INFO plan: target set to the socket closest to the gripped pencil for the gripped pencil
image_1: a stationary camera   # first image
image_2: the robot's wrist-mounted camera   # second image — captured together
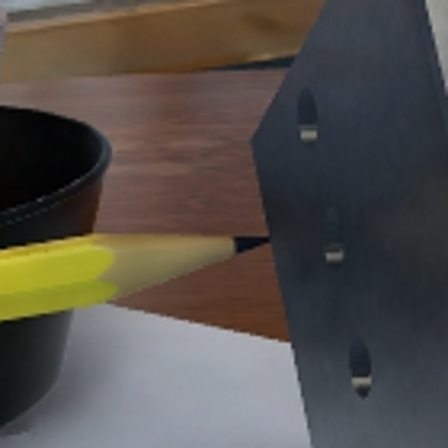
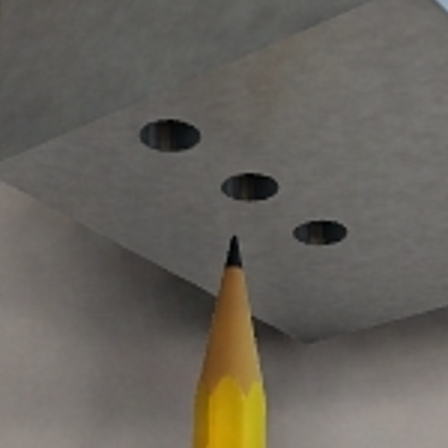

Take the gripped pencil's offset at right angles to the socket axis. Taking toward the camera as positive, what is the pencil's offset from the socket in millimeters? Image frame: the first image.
-2 mm
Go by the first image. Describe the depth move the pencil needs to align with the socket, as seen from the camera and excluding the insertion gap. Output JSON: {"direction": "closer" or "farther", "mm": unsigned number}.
{"direction": "closer", "mm": 2}
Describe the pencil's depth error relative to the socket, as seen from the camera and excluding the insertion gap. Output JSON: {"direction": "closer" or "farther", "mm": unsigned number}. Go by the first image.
{"direction": "farther", "mm": 2}
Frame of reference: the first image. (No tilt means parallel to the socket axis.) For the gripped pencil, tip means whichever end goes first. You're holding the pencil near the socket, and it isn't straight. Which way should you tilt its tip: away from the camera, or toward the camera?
away
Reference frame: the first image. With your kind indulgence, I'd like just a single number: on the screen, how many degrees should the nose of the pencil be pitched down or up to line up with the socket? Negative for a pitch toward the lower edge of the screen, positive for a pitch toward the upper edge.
-3.7°
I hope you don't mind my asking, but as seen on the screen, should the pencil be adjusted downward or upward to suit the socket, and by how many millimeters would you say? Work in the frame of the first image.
Downward, 1 mm
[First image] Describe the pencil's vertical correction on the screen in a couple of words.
Move it down
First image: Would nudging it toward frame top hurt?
Yes
